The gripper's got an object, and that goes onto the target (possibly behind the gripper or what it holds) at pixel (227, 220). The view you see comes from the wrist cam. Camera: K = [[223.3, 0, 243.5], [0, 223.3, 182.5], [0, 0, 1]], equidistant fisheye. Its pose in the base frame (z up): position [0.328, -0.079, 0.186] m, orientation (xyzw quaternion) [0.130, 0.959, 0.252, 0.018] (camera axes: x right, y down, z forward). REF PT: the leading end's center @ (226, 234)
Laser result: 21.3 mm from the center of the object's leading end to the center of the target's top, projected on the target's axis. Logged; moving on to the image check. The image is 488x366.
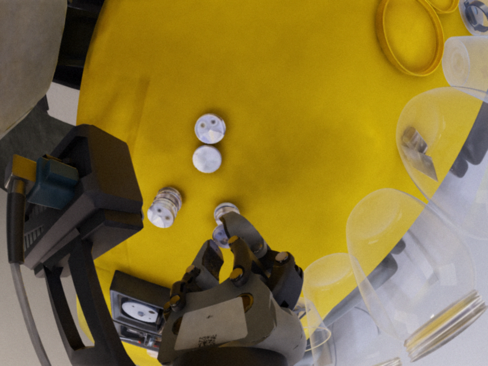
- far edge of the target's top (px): (227, 229)
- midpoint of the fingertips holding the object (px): (227, 235)
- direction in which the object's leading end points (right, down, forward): [-0.10, -0.41, 0.91]
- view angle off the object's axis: 37°
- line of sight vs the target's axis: 39°

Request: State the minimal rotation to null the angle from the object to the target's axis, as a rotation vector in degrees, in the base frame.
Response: [-4, 5, 0]

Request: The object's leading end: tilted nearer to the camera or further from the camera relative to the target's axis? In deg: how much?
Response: further, 5°

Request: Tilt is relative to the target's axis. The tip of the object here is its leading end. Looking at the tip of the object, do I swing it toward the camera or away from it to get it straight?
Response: Toward

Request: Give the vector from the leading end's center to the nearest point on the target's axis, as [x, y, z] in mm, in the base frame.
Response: [0.0, 1.7, 0.0]

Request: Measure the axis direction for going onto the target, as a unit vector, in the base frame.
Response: [0.00, 0.00, -1.00]
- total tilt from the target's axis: 6°
